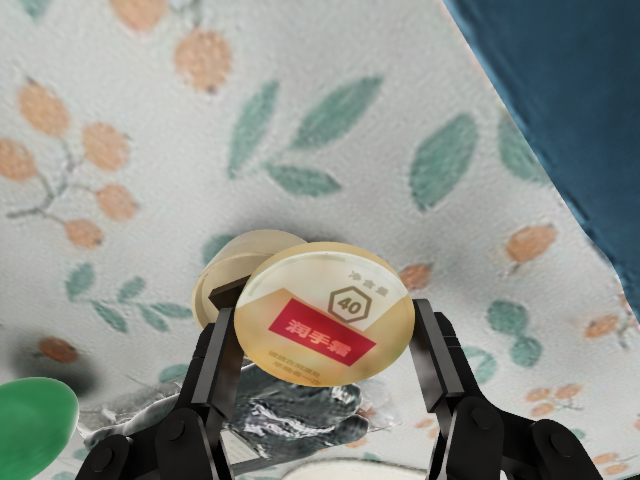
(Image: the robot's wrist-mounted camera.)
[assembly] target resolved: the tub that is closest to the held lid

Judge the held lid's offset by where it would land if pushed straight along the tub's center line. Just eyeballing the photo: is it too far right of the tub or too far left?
It's too far right.

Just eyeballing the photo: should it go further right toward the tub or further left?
It should go further left.

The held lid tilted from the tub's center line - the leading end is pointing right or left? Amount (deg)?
0 degrees

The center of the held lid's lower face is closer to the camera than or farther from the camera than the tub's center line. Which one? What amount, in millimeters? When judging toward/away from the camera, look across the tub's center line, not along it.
Closer, 9.8 mm

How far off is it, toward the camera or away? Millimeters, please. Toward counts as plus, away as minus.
+9.8 mm

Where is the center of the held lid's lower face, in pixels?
[324, 314]

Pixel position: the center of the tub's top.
[263, 313]

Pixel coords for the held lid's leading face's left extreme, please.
[240, 305]

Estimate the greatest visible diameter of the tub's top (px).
142 px

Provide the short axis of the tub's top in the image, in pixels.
107 px

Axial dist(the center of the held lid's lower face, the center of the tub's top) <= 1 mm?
No

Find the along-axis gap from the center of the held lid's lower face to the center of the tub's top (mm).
6.9 mm

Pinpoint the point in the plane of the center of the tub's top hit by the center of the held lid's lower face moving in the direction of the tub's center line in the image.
[323, 304]
